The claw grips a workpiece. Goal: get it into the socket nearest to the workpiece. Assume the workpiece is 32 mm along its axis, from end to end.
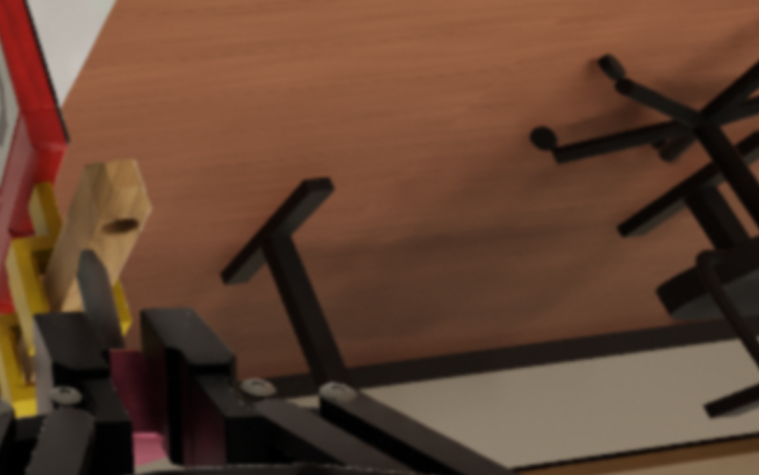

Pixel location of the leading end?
(86, 250)
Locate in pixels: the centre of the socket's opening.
(119, 226)
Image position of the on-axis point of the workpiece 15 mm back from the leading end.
(106, 339)
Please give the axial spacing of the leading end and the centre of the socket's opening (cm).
0.2 cm
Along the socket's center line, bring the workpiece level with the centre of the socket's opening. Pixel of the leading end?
(82, 238)
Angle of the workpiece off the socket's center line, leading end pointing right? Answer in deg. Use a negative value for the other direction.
4
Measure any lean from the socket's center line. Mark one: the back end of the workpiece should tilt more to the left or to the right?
right
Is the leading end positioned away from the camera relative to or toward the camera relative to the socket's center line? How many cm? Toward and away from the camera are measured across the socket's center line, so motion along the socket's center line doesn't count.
away, 0.1 cm
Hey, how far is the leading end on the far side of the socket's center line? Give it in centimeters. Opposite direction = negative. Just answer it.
0.1
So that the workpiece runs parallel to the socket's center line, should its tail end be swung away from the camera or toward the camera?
away
